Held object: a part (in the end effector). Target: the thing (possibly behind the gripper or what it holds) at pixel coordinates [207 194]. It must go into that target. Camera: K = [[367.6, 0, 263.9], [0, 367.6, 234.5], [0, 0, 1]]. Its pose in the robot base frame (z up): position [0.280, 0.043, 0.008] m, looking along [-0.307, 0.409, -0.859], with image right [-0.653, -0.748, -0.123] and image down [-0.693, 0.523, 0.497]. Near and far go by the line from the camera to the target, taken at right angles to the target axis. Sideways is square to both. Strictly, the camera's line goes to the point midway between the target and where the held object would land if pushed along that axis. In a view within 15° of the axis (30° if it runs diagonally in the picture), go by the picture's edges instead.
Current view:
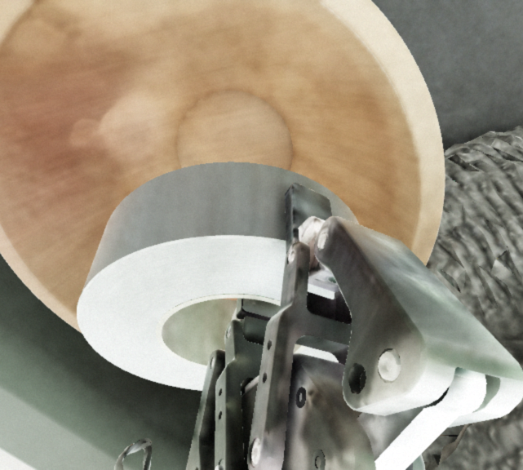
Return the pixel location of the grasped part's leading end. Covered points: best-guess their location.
(236, 266)
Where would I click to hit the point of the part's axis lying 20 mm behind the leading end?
(235, 293)
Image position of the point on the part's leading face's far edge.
(196, 325)
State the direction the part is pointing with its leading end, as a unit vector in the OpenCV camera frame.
[-0.03, -0.73, 0.68]
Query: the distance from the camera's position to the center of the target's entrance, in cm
28.3 cm
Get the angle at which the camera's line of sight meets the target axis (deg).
28 degrees
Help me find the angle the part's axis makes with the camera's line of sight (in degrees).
52 degrees
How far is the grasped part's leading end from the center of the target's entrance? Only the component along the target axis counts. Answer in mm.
65 mm
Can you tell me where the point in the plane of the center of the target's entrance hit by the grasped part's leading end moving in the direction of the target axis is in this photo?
(252, 217)
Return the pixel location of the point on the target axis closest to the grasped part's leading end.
(180, 237)
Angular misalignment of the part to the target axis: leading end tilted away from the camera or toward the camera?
Toward
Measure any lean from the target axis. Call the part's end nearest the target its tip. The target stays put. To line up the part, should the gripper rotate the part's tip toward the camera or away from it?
Rotate the tip 12° away from the camera.
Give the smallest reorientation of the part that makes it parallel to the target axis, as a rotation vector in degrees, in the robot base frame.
[4, 18, 0]
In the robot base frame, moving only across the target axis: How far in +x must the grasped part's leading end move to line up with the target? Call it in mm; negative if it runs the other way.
36
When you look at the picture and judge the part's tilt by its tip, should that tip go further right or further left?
The tip should go further right.
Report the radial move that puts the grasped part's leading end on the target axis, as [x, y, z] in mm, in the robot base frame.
[35.8, 13.7, 0.0]
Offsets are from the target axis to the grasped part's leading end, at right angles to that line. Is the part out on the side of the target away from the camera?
Yes
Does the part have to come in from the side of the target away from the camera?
Yes
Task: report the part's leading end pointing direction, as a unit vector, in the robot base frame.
[0.31, -0.08, -0.95]
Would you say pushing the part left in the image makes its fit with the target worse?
No
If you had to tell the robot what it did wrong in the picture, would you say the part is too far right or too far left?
I'd say it's too far right.
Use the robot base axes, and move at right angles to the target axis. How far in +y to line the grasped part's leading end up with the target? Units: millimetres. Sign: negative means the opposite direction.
14
